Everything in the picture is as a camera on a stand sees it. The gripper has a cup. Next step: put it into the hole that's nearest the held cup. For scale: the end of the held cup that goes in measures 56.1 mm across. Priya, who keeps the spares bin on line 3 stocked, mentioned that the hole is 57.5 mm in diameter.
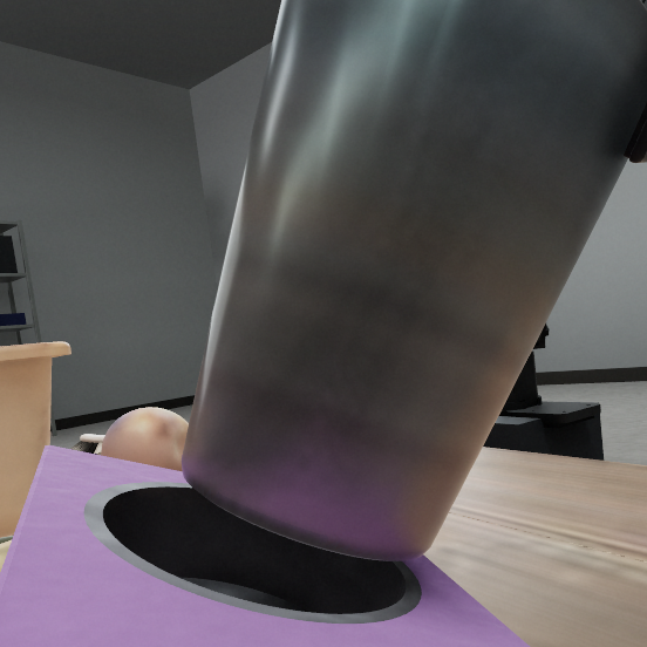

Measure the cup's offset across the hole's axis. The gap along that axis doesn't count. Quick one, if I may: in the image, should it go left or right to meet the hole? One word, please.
left
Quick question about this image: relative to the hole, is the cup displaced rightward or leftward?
It's displaced rightward.
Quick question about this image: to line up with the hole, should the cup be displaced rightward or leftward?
It should be displaced leftward.
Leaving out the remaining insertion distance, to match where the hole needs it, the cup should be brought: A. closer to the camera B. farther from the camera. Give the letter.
A
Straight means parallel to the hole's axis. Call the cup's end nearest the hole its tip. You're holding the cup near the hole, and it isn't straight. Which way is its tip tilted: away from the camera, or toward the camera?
toward
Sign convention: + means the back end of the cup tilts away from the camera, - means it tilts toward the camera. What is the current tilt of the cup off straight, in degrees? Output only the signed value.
+2.0
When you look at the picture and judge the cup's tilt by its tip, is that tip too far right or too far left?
The tip is too far left.
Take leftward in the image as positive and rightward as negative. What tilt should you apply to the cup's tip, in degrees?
-2.4°
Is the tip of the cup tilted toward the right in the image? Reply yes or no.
no
